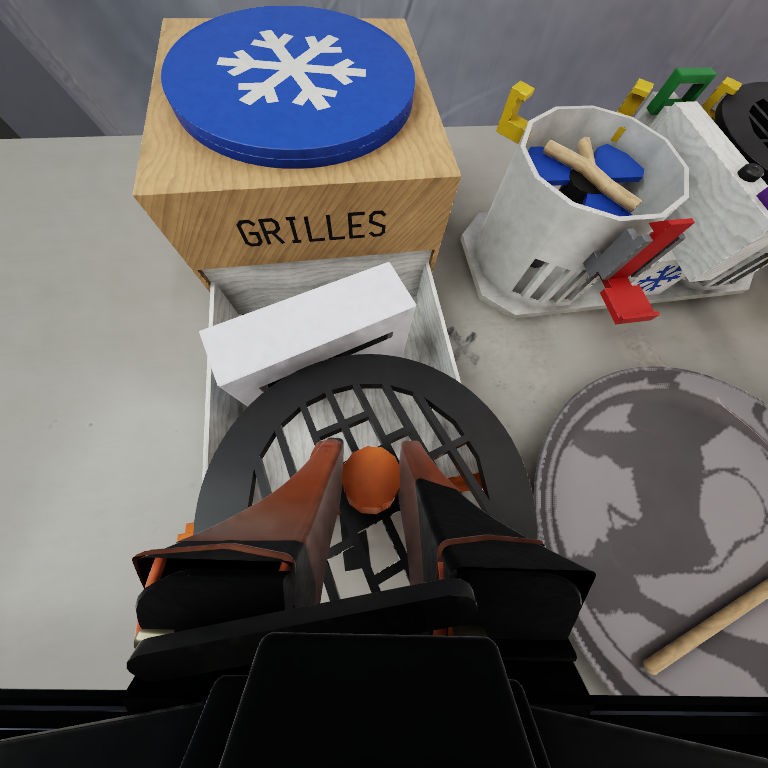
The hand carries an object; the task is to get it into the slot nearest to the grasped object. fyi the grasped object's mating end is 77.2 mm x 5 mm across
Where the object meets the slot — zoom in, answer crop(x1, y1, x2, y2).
crop(100, 260, 470, 630)
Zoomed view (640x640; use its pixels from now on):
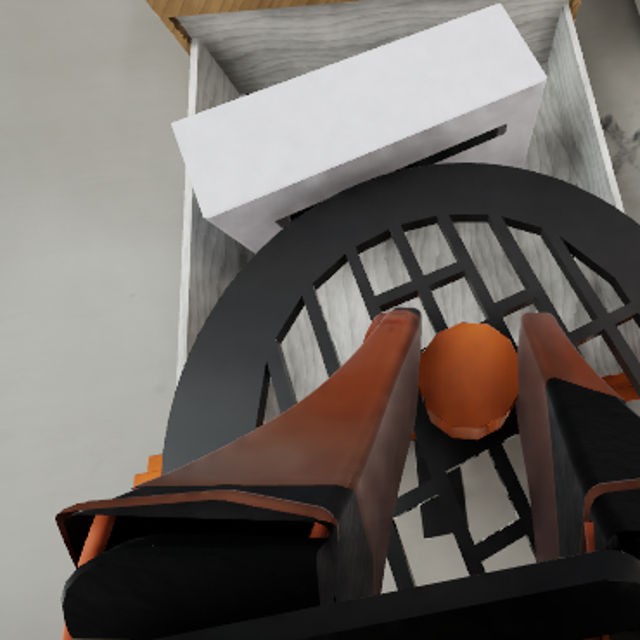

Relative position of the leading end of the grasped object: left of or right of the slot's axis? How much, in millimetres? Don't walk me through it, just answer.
left, 8 mm

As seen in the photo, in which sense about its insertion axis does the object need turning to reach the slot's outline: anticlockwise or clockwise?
anticlockwise

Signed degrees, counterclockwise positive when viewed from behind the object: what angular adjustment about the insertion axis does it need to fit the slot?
+5

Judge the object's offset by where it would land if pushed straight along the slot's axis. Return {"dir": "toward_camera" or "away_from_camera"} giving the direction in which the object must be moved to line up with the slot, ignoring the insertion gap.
{"dir": "away_from_camera"}

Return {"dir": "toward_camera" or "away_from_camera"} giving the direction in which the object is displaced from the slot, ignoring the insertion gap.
{"dir": "toward_camera"}

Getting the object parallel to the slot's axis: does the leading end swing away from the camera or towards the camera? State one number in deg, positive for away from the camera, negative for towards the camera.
-10
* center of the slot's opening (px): [398, 174]
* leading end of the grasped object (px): [374, 182]
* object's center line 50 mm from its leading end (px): [432, 311]
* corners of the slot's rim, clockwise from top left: [285, 216], [498, 127], [496, 136], [292, 223]
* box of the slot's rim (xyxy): [285, 127, 498, 223]
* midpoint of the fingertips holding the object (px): [471, 344]
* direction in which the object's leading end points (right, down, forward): [-0.44, -0.78, 0.45]
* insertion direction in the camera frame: [-0.45, -0.85, 0.28]
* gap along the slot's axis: 3 mm
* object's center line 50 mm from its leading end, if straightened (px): [437, 318]
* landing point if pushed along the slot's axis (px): [370, 174]
